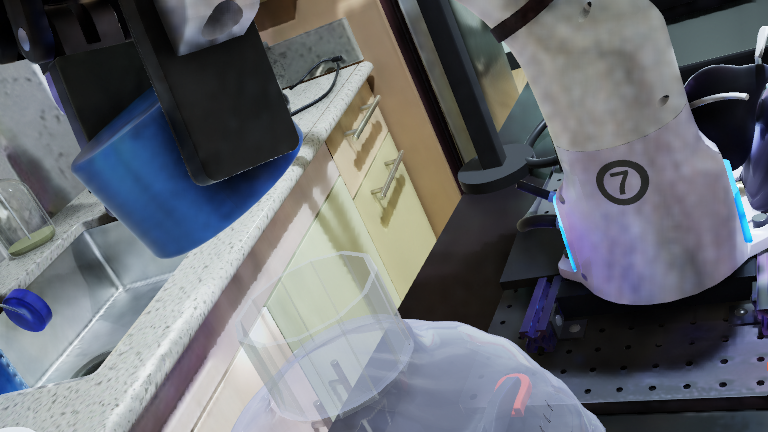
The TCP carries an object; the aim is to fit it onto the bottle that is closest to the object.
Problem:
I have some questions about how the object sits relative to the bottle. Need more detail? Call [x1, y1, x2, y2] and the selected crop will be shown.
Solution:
[20, 22, 430, 432]
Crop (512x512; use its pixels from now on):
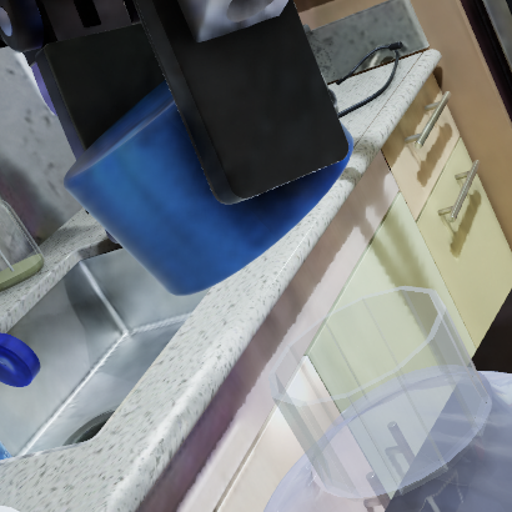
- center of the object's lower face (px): (264, 215)
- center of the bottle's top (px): (355, 342)
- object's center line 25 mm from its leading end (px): (165, 105)
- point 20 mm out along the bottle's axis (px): (307, 252)
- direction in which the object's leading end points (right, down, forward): [0.58, 0.72, 0.39]
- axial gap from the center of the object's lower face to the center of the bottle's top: 29 mm
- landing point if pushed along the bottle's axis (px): (335, 345)
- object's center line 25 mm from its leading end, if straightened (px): (194, 87)
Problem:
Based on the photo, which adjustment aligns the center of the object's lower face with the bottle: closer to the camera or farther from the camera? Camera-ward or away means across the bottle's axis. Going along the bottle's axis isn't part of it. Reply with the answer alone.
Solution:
closer
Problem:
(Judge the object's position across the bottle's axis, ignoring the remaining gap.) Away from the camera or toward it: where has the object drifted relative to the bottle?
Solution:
Away from it
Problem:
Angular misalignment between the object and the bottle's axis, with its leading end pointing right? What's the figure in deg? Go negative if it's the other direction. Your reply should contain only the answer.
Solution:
12.9
